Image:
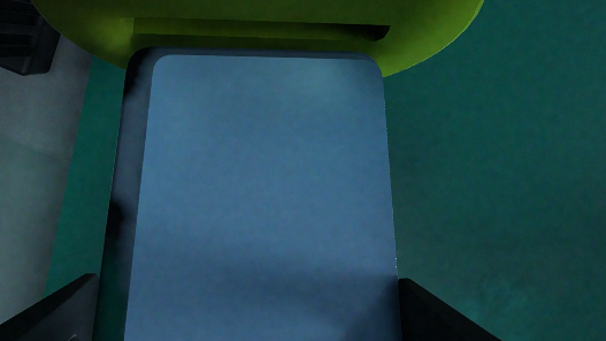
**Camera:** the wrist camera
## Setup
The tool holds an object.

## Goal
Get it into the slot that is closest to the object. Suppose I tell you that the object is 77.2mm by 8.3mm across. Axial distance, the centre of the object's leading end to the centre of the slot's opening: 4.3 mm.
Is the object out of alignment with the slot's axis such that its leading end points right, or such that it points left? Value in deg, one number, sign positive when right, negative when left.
-0.3

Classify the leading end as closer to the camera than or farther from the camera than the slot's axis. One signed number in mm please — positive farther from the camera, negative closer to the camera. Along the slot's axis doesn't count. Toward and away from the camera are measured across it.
6.6

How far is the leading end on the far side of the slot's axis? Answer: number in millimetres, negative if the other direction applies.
6.6

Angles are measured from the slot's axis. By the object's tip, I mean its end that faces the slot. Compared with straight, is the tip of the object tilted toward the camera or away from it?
The tip is tilted 5.3° away from the camera.

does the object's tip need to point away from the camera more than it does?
no

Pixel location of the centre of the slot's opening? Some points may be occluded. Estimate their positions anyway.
[254, 29]

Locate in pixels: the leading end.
[254, 51]

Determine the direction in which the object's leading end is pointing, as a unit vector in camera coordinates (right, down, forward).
[0.02, -0.95, 0.31]

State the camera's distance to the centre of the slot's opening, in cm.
13.3 cm

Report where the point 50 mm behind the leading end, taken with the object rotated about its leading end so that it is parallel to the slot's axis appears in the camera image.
[248, 214]

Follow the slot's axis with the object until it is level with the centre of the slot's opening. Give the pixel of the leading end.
[254, 39]
